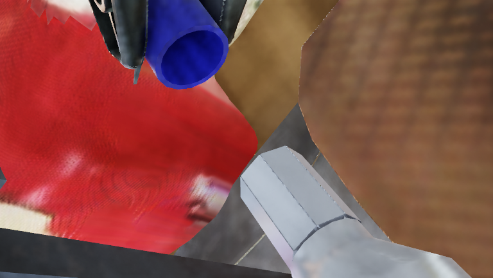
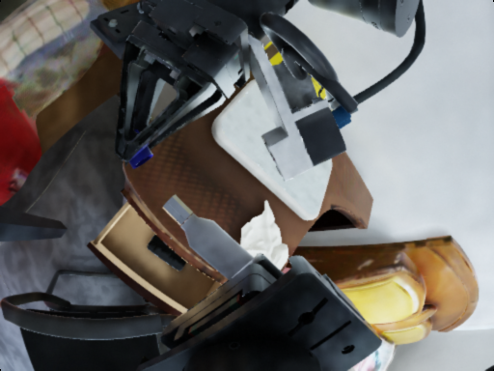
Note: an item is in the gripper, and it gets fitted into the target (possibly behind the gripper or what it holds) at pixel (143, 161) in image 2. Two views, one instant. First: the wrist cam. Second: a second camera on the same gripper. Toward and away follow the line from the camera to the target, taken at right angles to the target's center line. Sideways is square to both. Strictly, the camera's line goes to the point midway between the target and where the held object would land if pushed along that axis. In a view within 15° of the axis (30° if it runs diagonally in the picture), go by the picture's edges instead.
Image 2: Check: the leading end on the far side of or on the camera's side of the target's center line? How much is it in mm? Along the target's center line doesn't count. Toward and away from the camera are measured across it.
0.2 mm to the far side
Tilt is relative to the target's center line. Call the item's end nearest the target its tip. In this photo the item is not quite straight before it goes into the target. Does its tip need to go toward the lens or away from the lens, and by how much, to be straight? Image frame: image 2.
Toward the lens, 10°
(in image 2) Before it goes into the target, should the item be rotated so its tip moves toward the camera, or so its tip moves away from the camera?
It should be rotated so its tip moves toward the camera.
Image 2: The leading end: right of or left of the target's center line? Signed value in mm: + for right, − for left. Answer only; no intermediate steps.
-0.2
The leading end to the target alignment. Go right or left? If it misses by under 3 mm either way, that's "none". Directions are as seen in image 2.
none
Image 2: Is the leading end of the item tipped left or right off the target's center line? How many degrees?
10° left
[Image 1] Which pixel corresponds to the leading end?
(271, 176)
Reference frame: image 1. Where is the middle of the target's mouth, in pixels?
(192, 58)
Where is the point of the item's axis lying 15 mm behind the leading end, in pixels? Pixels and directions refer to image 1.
(315, 232)
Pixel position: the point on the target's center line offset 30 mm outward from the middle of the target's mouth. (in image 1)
(259, 158)
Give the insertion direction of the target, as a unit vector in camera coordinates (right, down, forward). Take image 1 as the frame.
[-0.48, -0.72, 0.50]
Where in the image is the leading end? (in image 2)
(168, 201)
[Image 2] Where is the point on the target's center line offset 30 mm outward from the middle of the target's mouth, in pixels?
(165, 196)
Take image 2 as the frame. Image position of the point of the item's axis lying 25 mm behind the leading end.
(193, 225)
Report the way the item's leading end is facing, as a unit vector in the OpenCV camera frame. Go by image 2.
[-0.71, -0.70, -0.10]
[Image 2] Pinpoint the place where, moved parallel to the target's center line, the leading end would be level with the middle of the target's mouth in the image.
(142, 161)
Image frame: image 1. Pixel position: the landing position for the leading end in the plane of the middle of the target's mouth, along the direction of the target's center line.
(193, 59)
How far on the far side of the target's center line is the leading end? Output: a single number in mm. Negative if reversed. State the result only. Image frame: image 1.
+0.3
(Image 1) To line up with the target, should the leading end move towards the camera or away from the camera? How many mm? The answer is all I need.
0.3 mm towards
